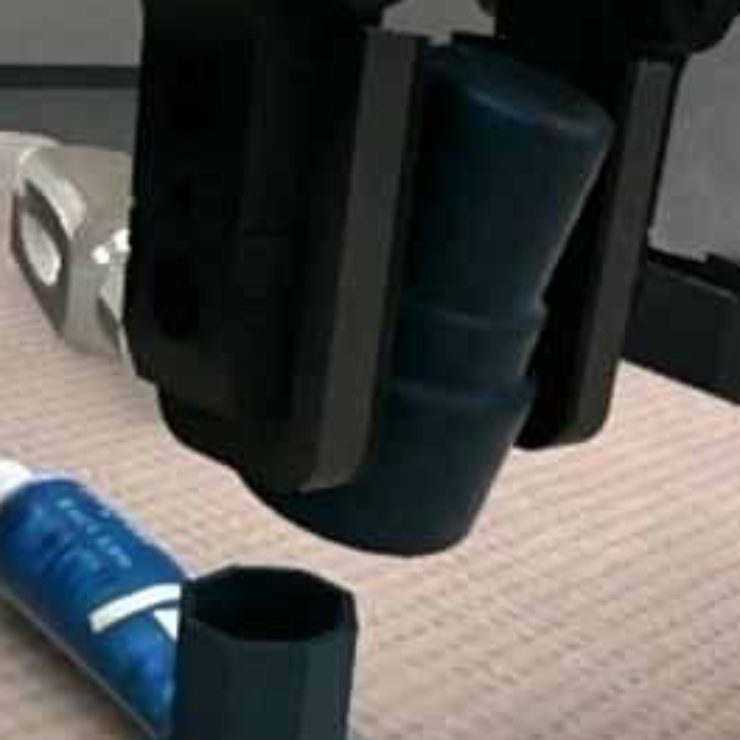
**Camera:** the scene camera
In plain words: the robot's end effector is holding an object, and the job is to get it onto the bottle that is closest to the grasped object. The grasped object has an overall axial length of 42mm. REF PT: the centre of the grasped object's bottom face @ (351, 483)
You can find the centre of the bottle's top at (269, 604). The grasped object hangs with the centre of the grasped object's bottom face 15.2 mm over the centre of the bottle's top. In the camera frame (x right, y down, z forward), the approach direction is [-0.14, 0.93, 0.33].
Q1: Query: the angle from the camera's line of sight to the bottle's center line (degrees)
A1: 63

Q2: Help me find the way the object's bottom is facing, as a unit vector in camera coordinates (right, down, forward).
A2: [-0.35, 0.82, 0.45]

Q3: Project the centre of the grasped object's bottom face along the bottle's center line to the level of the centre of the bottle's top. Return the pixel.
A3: (333, 625)

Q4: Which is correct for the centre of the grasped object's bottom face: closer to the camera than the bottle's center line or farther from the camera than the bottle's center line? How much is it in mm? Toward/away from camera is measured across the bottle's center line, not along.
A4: 3.1 mm closer

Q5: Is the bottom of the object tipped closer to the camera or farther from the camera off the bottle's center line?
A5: Farther

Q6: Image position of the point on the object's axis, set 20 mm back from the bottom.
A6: (421, 304)

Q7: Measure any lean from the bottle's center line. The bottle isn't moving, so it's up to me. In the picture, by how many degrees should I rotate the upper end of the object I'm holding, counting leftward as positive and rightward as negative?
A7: 12°

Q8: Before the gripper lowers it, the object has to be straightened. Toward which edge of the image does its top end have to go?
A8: Left
